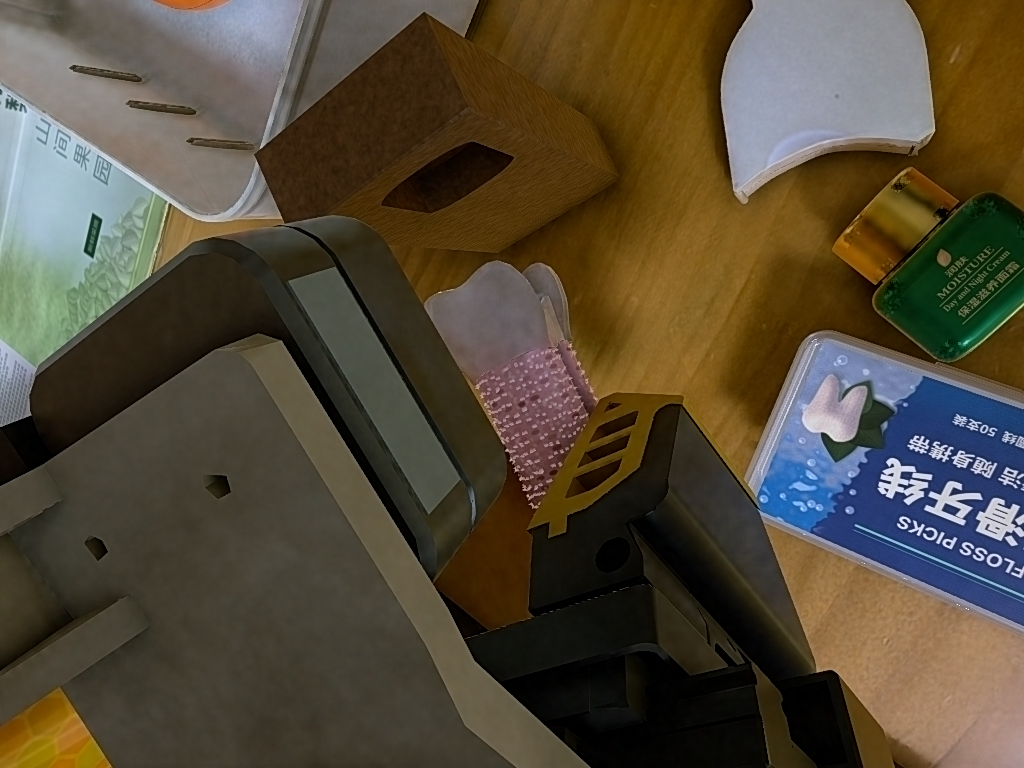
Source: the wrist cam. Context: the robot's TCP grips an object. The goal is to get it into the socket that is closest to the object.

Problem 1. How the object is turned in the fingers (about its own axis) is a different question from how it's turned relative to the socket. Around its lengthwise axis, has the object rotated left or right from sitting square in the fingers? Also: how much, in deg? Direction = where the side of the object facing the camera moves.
1 degree right
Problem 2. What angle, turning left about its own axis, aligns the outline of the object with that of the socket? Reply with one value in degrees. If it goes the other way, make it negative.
1
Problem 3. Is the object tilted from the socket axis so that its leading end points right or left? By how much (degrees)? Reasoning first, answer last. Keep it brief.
Leading end at (484, 279)
30 mm back along its center line: (534, 387)
If it were straight, that would be at (534, 387)
The difference has a component of 0.7 px right
At about 4.01 px/mm, that's 0.7 / 4.01 = 0.2 mm
Its rear end leans asin(0.2 / 30) = 0° that way
Final answer: 0 degrees
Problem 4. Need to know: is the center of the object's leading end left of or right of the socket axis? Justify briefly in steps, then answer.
Leading end at (484, 279), socket at (449, 180)
Gap along the axis ≈ 27.4 mm
Pushed straight in, it lands at (439, 182)
Its miss has a component of 9.3 px left
Scale that way ≈ 3.92 px/mm
Offset = 9.3 / 3.92 = 2.4 mm
Final answer: Left
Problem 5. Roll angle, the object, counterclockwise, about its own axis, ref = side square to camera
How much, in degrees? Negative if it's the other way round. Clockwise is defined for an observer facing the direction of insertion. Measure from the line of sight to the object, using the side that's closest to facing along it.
23
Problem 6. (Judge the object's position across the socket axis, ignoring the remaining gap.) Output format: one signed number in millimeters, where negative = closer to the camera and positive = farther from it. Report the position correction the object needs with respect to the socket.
2.0
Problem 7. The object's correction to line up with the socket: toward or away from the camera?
Away
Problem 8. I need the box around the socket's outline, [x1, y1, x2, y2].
[381, 143, 512, 212]
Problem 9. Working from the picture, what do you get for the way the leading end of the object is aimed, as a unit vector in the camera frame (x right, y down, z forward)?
[-0.42, -0.91, 0.05]
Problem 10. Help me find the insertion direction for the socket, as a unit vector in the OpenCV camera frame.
[-0.42, -0.91, 0.06]
